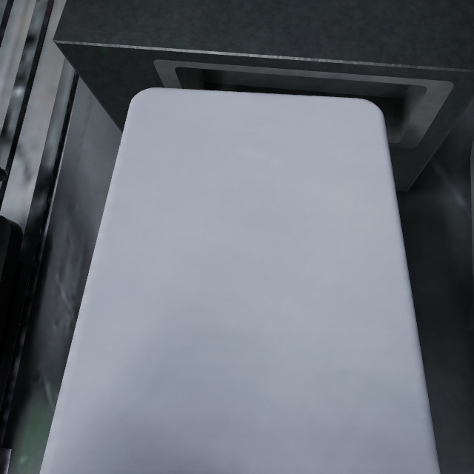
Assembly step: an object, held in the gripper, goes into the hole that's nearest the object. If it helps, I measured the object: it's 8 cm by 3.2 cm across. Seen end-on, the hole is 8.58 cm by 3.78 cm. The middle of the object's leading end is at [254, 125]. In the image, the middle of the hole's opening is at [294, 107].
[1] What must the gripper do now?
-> Swing the object's tail end 6.8 degrees to the left and 14.3 degrees away from the viewer, pivoting on its leading end. Roll it 6.5 degrees anticlockwise, as seen from its tail end. Move the object 13.0 mm to the right and 8.1 mm away from the viewer. Then slide it straight in.
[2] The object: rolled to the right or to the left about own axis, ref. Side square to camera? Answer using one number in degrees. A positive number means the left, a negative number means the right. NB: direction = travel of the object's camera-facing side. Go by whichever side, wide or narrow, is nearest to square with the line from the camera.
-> -1.5
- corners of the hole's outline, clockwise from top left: [173, 66], [429, 86], [399, 143], [196, 123]
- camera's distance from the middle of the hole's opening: 16.8 cm
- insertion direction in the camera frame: [0.18, -0.95, 0.25]
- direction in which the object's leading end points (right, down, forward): [0.05, -0.87, 0.48]
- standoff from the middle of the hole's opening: 14.8 mm
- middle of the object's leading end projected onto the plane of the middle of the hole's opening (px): [261, 89]
